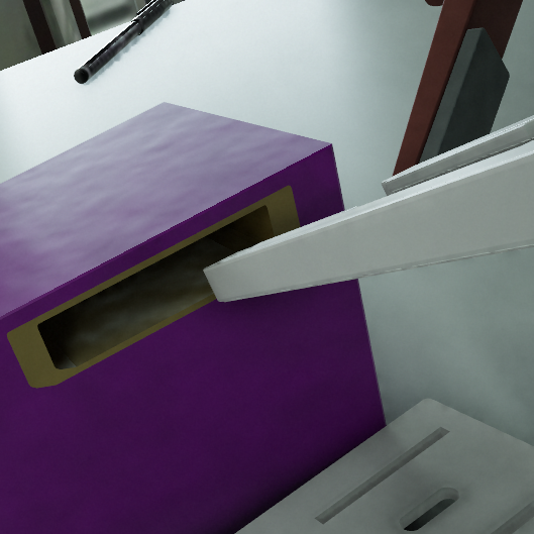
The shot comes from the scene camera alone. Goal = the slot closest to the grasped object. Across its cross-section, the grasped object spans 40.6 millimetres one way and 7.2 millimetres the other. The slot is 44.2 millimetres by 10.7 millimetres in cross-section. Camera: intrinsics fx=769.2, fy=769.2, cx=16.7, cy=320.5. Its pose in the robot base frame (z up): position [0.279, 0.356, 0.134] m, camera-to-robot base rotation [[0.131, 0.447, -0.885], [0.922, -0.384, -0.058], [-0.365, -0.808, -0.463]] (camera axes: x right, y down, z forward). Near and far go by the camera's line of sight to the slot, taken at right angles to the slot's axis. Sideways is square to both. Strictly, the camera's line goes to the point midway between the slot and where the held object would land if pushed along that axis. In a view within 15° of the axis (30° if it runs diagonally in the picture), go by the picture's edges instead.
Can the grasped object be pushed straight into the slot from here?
No. Tilt the grasped object's tail end 14° down in the image and 25° away from the camera, pivoting on its leading end. Shift the grasped object 20.3 mm down in the image and 18.2 mm toward the camera. Then push it straight in.
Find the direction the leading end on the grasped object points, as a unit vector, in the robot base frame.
[-0.87, -0.09, -0.47]
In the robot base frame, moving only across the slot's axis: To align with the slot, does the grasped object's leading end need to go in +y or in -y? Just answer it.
-y
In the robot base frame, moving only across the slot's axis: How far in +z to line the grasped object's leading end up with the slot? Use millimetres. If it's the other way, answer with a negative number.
1.7
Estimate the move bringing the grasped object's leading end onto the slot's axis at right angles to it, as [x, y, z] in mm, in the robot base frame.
[5.1, -26.7, 1.7]
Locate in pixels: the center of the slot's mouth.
(162, 290)
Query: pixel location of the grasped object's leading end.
(317, 234)
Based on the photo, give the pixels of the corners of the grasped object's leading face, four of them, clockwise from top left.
(201, 269), (415, 165), (432, 199), (218, 304)
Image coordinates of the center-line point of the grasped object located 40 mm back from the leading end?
(461, 185)
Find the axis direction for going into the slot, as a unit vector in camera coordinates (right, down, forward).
[-0.30, -0.37, 0.88]
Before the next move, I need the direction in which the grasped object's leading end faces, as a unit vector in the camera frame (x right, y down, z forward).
[-0.03, 0.03, 1.00]
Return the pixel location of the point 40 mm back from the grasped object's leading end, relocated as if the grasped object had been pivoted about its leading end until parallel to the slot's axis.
(528, 321)
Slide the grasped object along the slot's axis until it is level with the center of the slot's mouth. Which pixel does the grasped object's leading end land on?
(300, 227)
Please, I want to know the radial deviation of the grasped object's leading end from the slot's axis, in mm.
27.3 mm
